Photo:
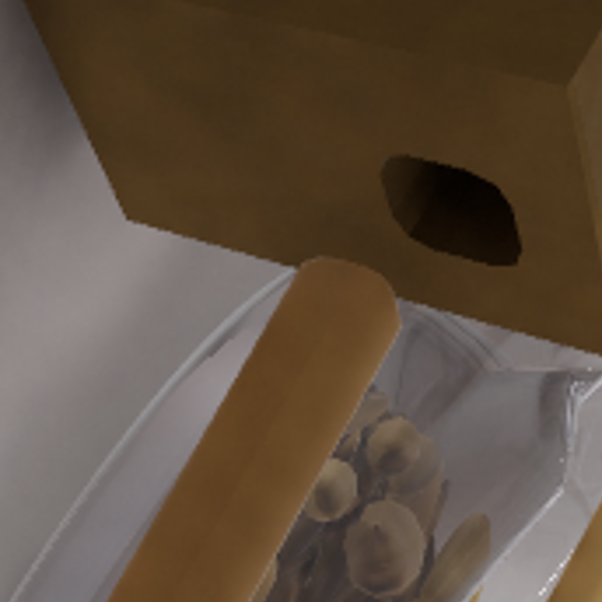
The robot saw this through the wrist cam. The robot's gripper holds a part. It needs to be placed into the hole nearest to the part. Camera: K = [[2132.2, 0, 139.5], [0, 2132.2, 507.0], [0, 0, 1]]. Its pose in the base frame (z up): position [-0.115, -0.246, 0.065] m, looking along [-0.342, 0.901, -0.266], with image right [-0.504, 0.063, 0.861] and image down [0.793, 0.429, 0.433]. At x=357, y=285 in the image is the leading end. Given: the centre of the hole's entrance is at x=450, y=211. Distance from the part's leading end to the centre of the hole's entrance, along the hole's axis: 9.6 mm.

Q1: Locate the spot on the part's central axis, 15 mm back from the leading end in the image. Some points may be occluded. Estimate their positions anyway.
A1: x=254, y=469
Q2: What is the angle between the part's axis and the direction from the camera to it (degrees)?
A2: 64
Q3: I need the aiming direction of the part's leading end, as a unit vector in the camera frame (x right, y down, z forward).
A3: [0.48, -0.82, 0.31]
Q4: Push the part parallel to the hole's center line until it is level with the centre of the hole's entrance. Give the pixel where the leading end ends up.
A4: x=423, y=178
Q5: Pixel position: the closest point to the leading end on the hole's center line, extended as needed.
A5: x=385, y=318
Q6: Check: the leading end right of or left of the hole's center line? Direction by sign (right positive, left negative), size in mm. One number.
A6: -2.7
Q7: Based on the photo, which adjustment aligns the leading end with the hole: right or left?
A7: Right
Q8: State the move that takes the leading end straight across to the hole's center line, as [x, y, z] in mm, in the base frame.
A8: [0.0, 2.5, 2.2]
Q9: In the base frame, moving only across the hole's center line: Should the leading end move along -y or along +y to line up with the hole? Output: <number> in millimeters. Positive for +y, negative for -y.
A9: +2.5
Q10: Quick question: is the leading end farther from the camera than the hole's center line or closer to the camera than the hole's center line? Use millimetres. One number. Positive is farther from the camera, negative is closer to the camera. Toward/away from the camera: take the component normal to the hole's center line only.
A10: -1.9
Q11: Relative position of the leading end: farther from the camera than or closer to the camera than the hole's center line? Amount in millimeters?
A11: 1.9 mm closer
